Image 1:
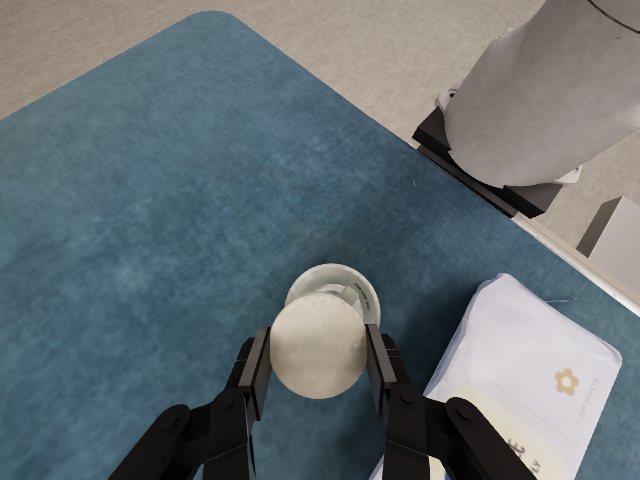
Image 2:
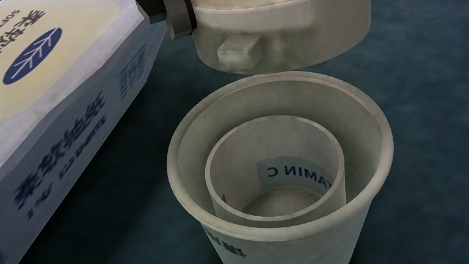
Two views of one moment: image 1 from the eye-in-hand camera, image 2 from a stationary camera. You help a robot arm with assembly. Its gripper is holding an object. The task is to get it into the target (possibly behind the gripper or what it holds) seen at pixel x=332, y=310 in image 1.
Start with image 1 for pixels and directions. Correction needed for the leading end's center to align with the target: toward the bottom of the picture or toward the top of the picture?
up

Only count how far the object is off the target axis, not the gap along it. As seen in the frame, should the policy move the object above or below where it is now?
Above

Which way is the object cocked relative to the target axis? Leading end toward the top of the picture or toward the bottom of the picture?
up

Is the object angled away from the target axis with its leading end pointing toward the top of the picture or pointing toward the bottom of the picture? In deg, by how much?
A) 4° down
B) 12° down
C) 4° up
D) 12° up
D
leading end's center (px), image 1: [318, 334]
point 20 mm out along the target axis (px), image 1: [334, 310]
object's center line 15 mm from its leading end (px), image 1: [318, 343]
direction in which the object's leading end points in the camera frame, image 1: [0.01, 0.10, 0.99]
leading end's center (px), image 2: [281, 33]
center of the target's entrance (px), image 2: [275, 139]
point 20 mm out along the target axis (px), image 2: [267, 93]
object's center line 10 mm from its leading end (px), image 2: [276, 2]
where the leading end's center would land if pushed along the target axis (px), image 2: [290, 103]
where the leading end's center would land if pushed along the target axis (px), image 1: [318, 331]

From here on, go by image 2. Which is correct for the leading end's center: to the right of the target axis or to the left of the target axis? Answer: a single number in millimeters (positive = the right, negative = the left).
7

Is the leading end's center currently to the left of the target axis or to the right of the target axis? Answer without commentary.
right
